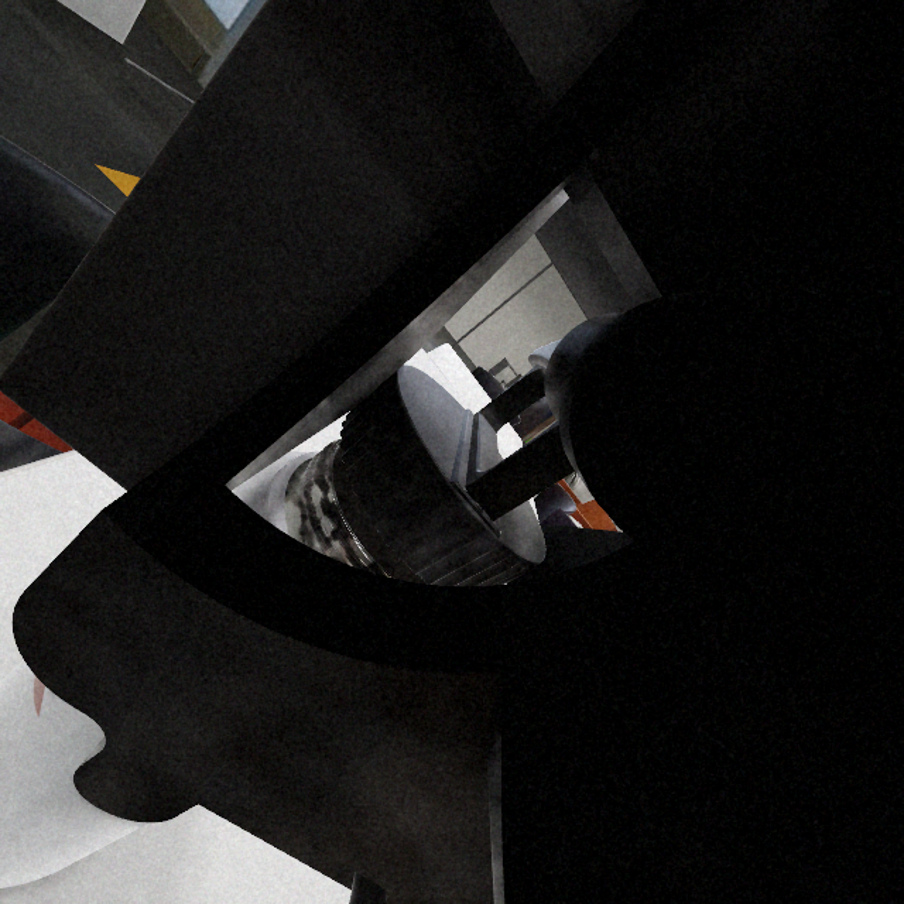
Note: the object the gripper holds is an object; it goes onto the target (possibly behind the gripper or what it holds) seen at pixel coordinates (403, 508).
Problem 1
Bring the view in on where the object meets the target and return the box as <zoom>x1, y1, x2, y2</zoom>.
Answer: <zoom>180, 370, 570, 760</zoom>
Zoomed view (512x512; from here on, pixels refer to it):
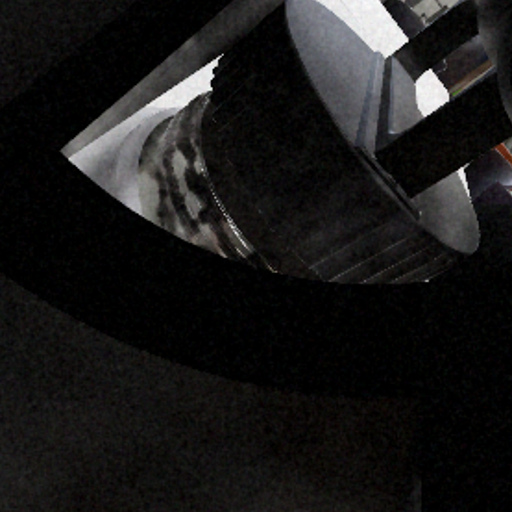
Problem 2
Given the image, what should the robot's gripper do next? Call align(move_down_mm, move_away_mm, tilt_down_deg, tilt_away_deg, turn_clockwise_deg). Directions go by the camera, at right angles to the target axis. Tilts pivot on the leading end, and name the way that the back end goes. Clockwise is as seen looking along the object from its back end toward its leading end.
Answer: align(-0.4, -2.6, 0, -1, 0)
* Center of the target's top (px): (293, 181)
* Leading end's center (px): (320, 164)
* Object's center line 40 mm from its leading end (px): (457, 64)
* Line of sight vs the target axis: 62°
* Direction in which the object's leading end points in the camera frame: [-0.77, 0.57, 0.28]
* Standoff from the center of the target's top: 6.9 mm
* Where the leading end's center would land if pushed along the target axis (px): (298, 179)
